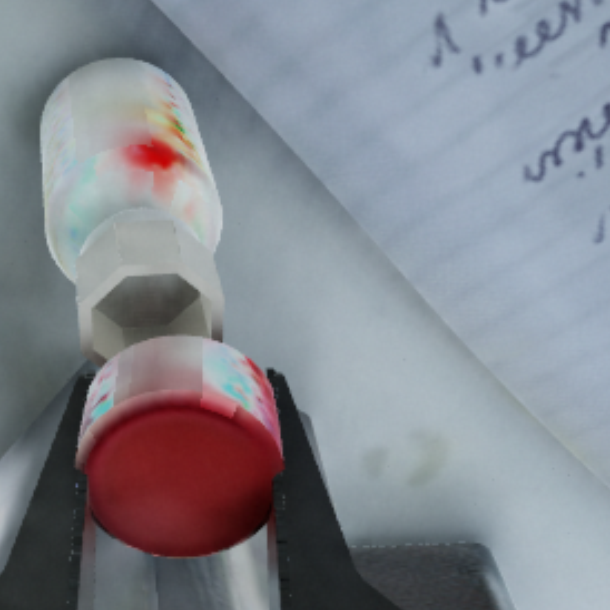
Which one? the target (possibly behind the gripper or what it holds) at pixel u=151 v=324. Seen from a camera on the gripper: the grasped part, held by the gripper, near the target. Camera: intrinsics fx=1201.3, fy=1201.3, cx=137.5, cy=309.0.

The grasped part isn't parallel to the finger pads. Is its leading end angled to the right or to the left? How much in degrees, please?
right, 1°
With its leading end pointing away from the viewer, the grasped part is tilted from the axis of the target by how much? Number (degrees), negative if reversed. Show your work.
If it were straight, the grasped part would be seen about 39° from end-on
It's seen about 34° from end-on
Its back end leans 39 - 34 = 5° toward the viewer, so its leading end points away from the viewer
=> 5
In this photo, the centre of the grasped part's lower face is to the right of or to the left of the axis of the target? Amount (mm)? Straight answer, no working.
right, 1.5 mm
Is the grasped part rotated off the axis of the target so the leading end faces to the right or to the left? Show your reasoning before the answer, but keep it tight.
Leading end at [181, 416]
10 mm back along its center line: [179, 467]
If it were straight, that would be at [192, 473]
The difference has a component of 11.4 px to the left
At about 9.08 px/mm, that's 11.4 / 9.08 = 1.3 mm
Its back end leans asin(1.3 / 10) = 7° that way, so its leading end points to the right
=> right
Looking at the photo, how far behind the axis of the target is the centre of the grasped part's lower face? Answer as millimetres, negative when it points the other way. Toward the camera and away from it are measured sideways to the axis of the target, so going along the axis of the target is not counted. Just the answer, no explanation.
10.4
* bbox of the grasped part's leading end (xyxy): [84, 332, 279, 493]
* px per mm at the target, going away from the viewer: 7.1
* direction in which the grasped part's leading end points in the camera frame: [0.05, -0.49, 0.87]
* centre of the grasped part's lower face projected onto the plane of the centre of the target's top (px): [176, 392]
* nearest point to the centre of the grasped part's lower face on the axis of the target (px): [155, 347]
